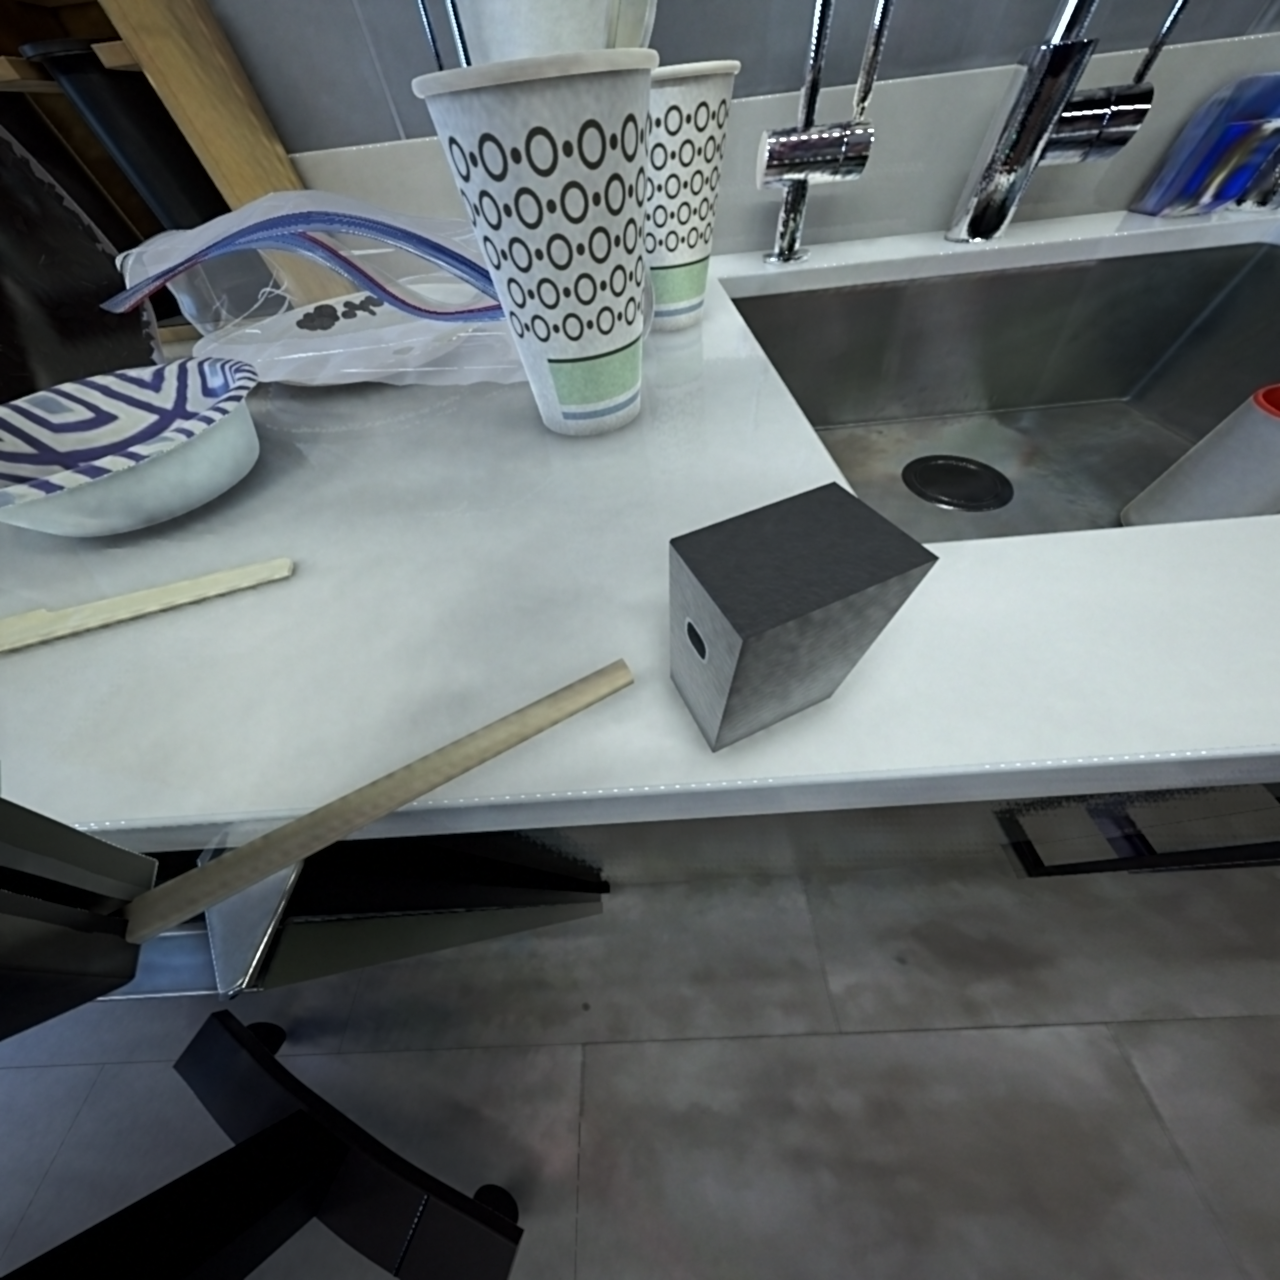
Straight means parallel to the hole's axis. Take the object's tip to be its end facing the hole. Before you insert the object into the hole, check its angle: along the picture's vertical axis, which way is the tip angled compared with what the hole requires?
Up

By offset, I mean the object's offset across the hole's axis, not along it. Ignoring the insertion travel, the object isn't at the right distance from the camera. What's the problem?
It's too close to the camera.

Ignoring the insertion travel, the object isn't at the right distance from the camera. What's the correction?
Move it farther from the camera.

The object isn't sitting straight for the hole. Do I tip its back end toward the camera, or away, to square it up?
Away

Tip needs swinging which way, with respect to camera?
Toward the camera.
